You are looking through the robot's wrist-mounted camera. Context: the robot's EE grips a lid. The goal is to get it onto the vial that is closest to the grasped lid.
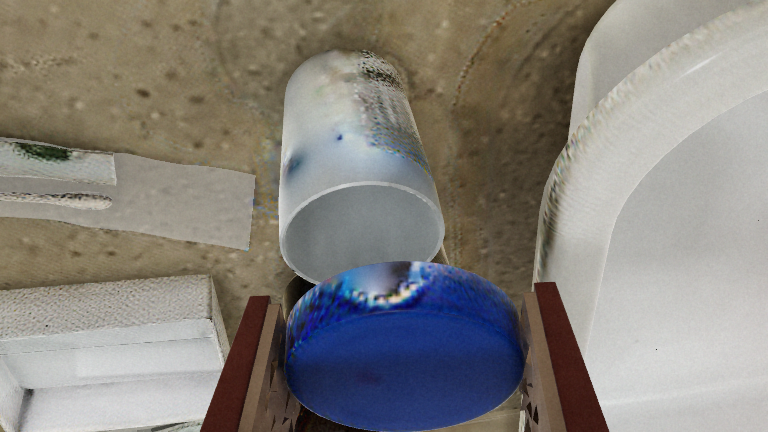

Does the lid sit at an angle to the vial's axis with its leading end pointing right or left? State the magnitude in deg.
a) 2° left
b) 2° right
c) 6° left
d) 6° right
d
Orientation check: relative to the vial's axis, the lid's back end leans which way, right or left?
left
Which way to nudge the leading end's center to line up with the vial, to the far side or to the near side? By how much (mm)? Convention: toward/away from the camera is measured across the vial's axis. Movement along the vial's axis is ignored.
far side, 15 mm
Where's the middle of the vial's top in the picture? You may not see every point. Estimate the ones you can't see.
[363, 241]
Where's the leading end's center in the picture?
[402, 331]
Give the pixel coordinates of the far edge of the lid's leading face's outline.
[409, 388]
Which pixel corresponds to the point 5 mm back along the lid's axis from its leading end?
[403, 356]
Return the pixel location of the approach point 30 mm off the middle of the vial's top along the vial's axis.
[378, 359]
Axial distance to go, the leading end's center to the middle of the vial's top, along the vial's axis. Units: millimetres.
34 mm
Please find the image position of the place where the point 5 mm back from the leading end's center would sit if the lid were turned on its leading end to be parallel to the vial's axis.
[406, 356]
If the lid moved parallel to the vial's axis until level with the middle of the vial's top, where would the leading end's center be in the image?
[380, 190]
